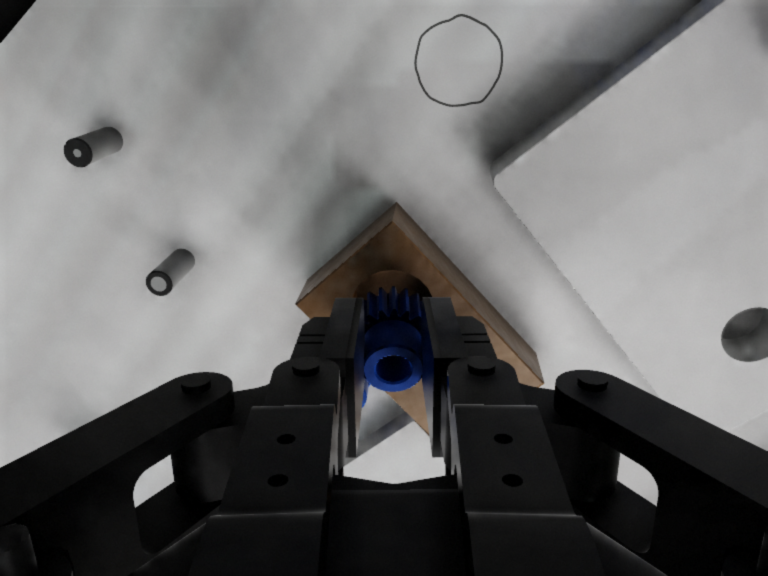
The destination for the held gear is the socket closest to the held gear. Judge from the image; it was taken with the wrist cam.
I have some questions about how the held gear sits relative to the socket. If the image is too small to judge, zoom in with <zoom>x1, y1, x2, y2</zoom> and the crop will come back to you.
<zoom>300, 220, 470, 390</zoom>
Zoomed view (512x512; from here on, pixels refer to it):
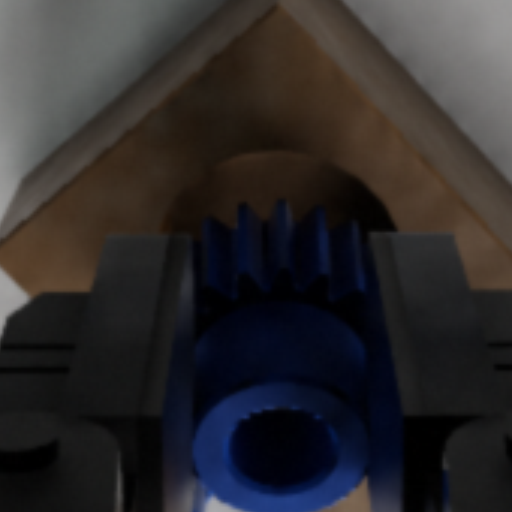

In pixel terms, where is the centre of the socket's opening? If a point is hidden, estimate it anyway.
(278, 268)

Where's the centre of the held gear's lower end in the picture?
(276, 300)

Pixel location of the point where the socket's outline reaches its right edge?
(403, 287)

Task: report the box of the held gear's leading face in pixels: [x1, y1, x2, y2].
[155, 199, 398, 395]

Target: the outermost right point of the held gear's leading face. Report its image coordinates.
(398, 311)

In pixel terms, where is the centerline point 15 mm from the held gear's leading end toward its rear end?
(279, 408)

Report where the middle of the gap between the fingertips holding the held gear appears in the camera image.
(279, 380)

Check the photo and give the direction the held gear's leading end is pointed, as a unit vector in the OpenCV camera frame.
[-0.01, -0.56, 0.83]

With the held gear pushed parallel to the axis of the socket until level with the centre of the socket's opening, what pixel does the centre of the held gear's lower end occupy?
(280, 273)

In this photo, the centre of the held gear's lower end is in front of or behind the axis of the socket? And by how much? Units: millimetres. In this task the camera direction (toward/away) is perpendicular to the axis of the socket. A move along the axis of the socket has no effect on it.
0.5 mm behind

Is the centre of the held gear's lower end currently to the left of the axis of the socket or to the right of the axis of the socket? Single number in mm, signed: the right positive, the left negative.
0.3

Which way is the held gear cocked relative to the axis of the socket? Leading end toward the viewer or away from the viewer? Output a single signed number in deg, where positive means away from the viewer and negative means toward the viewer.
-10

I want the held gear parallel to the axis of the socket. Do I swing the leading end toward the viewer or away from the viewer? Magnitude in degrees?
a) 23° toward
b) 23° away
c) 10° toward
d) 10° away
d

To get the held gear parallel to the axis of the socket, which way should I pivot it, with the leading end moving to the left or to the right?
Right

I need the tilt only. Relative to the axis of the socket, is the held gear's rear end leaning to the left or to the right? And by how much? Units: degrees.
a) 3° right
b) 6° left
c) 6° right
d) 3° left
c
